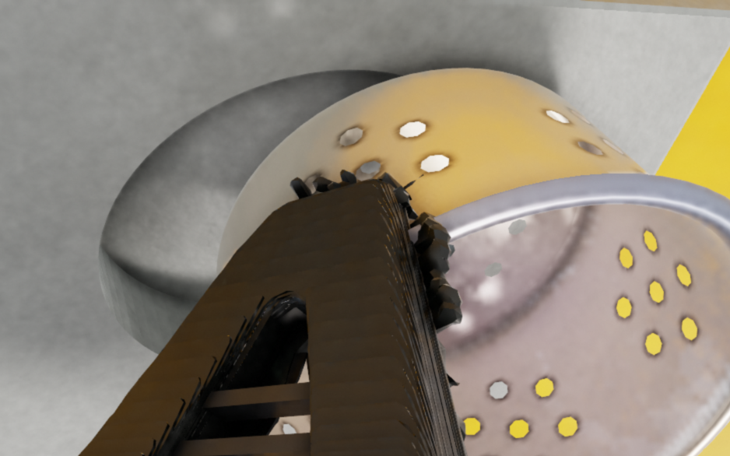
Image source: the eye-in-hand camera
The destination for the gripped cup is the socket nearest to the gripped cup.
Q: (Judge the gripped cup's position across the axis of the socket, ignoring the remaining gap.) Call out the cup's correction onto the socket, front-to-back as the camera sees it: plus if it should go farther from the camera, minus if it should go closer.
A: +0.6 mm
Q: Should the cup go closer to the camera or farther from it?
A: Farther
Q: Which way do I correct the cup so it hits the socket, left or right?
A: left
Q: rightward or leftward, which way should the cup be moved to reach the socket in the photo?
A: leftward
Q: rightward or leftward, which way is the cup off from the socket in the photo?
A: rightward
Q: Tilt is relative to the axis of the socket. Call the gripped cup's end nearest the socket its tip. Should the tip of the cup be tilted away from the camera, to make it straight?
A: No
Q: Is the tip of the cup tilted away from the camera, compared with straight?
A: Yes
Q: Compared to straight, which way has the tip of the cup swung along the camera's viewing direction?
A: Away from the camera
